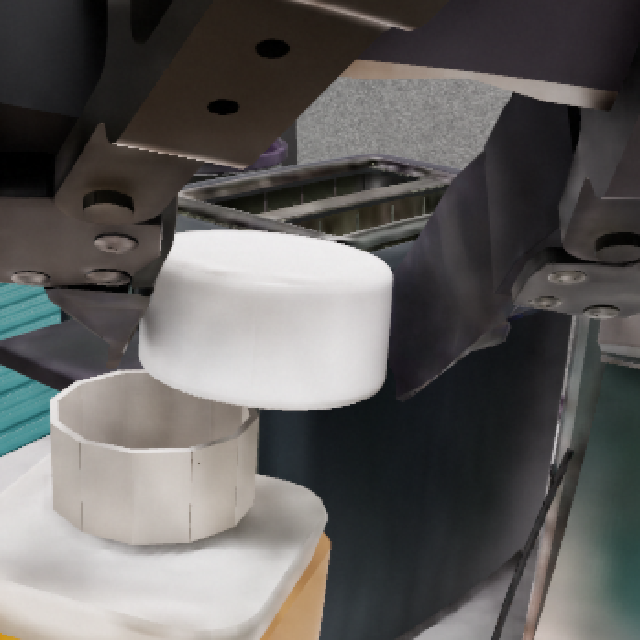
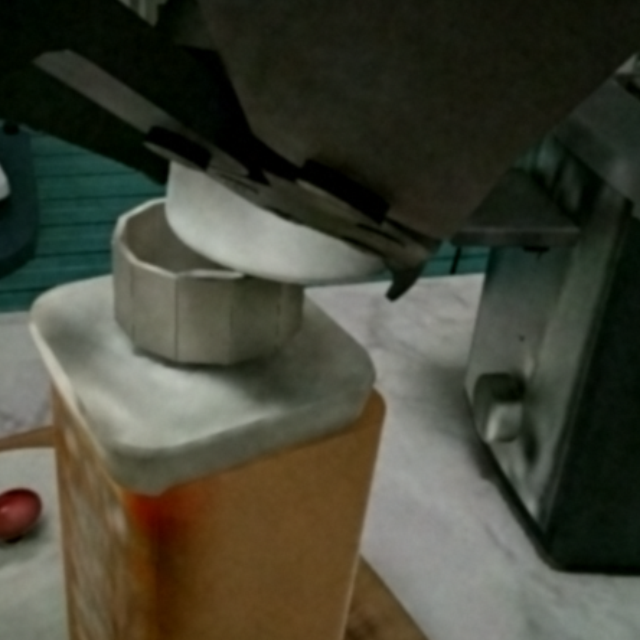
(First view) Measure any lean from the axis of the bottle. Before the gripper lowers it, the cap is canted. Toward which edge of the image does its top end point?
Right

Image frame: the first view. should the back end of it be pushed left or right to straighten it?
left

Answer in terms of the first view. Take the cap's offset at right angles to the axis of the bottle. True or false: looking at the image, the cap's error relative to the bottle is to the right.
True

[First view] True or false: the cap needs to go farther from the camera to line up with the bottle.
True

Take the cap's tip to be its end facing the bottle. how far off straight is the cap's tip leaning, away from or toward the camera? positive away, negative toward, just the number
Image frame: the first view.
-4°

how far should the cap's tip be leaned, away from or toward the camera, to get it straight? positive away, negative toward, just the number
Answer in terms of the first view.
+4°

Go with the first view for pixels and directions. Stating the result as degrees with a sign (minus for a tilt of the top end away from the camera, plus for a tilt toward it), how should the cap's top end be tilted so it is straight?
+4°
